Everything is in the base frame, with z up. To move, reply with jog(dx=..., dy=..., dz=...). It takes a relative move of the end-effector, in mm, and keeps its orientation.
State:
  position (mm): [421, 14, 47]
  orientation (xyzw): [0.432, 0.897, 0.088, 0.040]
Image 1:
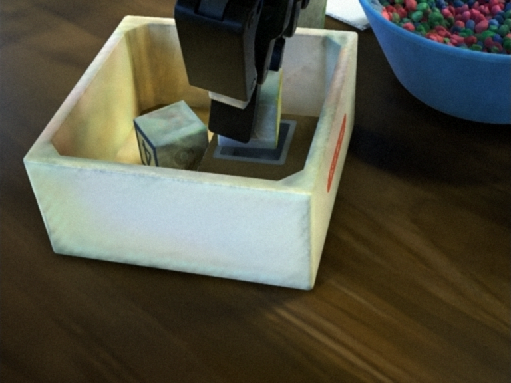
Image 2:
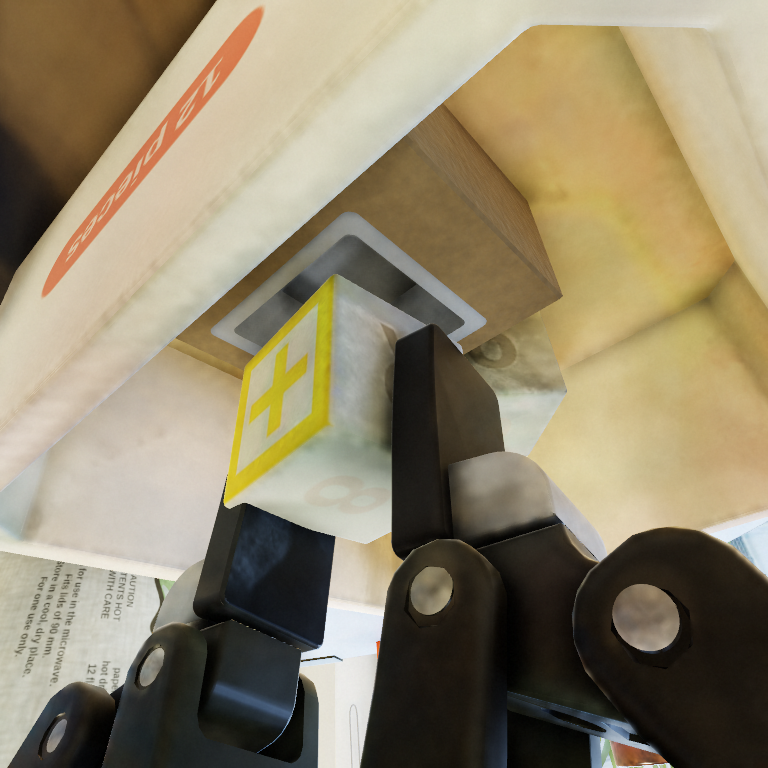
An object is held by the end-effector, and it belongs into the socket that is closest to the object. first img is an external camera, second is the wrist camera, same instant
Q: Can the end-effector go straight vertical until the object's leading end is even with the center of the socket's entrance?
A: jog(dx=0, dy=0, dz=-2)

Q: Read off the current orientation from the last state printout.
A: [0.432, 0.897, 0.088, 0.040]

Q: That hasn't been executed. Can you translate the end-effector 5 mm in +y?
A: jog(dx=0, dy=5, dz=0)
